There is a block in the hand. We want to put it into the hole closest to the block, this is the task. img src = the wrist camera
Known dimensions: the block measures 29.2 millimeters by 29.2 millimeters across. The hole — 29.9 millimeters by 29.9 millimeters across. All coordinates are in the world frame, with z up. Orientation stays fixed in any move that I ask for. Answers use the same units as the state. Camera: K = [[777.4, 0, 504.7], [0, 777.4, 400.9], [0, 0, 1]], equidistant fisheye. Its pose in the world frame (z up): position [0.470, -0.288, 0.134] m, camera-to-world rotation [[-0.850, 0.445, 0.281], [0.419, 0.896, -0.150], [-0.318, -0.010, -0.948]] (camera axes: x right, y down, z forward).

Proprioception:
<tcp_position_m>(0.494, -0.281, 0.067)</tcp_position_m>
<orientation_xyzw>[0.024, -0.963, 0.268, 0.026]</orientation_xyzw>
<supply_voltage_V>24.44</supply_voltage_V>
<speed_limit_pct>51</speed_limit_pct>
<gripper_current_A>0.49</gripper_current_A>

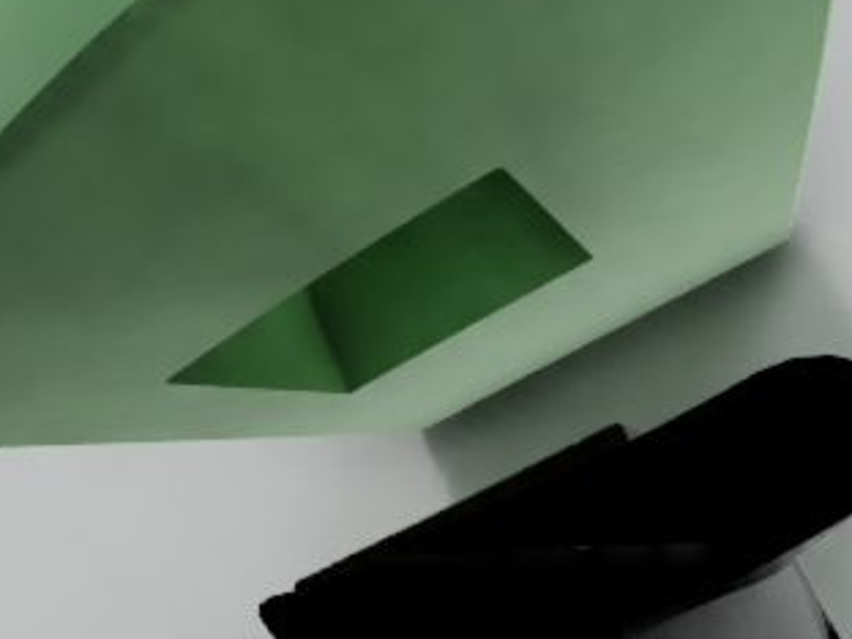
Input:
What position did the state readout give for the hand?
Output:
(0.494, -0.281, 0.067)
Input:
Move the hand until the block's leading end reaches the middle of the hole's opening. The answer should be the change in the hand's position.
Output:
(-0.003, -0.017, 0.008)
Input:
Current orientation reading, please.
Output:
[0.024, -0.963, 0.268, 0.026]
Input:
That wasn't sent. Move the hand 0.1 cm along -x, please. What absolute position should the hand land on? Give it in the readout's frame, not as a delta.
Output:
(0.493, -0.281, 0.067)
